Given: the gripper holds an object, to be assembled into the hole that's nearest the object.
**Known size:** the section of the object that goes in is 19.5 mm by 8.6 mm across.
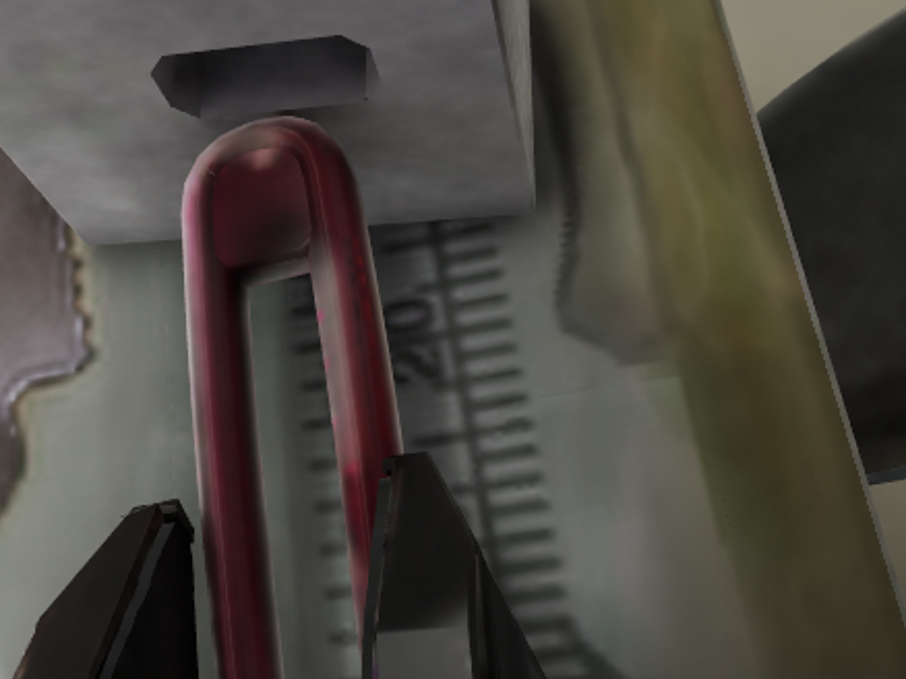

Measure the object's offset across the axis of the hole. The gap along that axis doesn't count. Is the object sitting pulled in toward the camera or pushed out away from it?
Pushed out away from the camera, 6.3 mm.
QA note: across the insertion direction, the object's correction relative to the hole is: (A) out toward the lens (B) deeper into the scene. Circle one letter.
A
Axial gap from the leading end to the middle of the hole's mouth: 2.3 mm
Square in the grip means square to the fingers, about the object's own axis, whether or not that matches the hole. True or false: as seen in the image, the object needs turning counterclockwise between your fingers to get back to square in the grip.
False
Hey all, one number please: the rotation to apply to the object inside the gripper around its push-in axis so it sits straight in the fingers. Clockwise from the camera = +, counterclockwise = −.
6°
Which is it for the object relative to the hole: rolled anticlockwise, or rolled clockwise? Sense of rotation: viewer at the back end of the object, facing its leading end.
Anticlockwise
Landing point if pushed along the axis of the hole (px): (264, 111)
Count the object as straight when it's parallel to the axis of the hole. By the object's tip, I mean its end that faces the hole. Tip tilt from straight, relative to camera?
3° toward the camera.
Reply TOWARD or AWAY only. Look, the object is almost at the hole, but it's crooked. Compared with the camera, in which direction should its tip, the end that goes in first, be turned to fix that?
AWAY
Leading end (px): (263, 129)
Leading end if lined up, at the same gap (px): (264, 97)
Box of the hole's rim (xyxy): [149, 35, 382, 118]
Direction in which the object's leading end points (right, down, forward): [-0.08, -0.93, 0.36]
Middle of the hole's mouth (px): (265, 79)
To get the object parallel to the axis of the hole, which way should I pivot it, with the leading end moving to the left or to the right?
Right
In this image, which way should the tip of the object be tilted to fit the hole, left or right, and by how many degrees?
Right, 9 degrees
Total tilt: 9 deg
